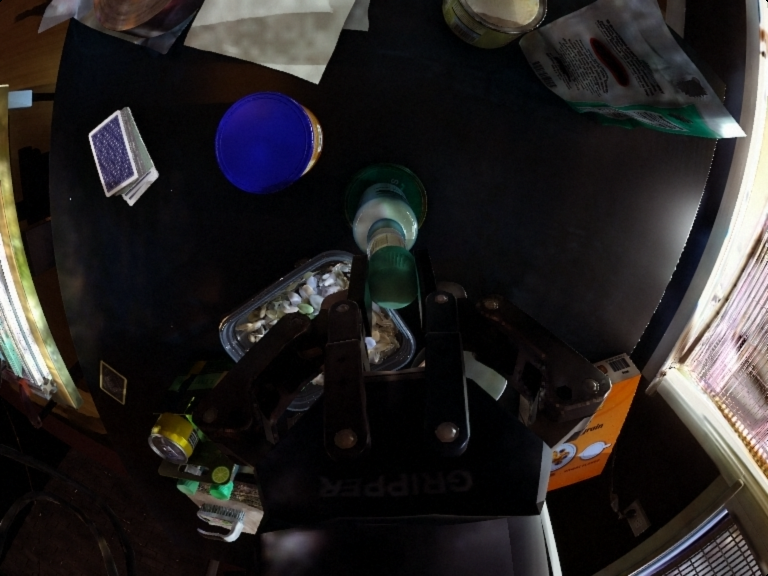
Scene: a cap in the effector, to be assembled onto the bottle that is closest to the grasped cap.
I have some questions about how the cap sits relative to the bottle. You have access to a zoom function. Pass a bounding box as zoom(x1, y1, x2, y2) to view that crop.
zoom(350, 220, 450, 320)
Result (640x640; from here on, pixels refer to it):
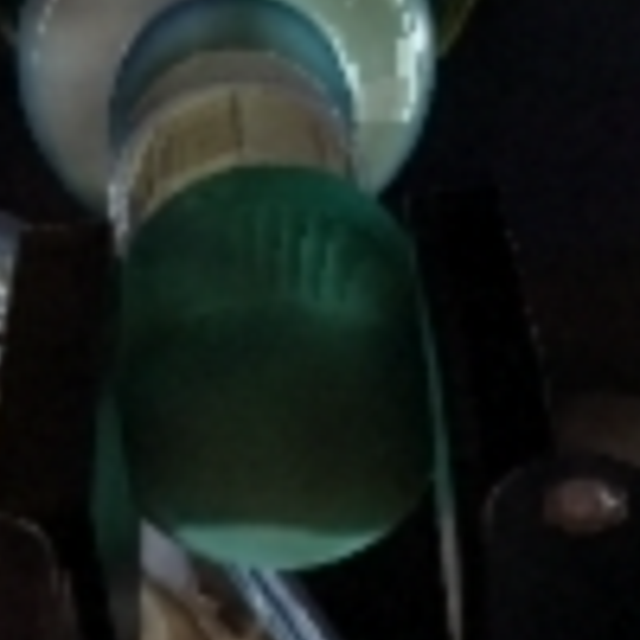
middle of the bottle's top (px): [245, 263]
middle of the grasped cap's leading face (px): [269, 295]
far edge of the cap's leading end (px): [282, 420]
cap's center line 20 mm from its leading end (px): [275, 437]
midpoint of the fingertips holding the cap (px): [267, 308]
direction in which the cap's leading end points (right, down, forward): [0.00, -0.58, 0.81]
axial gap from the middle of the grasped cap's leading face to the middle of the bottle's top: 7.4 mm
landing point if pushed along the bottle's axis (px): [265, 264]

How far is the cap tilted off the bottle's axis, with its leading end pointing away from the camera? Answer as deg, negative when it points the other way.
-10

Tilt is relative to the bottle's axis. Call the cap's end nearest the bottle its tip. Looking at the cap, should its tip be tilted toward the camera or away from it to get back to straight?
away

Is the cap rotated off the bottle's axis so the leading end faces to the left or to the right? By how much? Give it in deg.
right, 2°

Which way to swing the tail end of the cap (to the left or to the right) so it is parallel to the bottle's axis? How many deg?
right, 2°

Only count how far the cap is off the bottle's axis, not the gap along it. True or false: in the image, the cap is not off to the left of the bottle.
True

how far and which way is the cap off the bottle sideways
1.7 mm right
